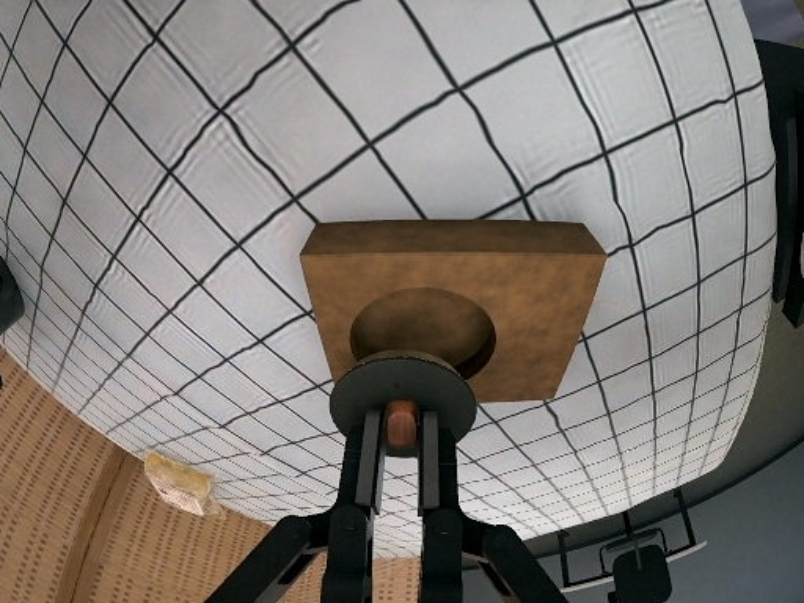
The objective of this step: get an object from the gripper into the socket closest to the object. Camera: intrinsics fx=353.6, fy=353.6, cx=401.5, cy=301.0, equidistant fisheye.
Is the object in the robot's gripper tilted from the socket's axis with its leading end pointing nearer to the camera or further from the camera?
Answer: Further
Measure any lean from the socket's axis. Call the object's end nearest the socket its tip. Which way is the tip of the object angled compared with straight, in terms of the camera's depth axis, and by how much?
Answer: Away from the camera, 10°
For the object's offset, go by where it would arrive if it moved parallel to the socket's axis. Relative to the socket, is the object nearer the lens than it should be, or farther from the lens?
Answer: Farther
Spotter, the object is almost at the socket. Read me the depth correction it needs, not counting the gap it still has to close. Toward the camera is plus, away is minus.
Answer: +17.2 mm
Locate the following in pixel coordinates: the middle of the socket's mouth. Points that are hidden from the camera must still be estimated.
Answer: (422, 346)
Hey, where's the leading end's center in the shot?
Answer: (403, 396)
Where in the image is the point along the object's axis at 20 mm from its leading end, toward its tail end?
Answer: (401, 433)
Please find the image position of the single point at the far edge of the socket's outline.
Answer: (420, 390)
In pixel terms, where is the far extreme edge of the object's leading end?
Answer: (403, 435)
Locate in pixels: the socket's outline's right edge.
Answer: (495, 347)
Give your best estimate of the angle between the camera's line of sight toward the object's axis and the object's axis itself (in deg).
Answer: 45°
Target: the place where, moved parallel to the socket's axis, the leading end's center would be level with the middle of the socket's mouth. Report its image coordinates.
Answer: (404, 372)
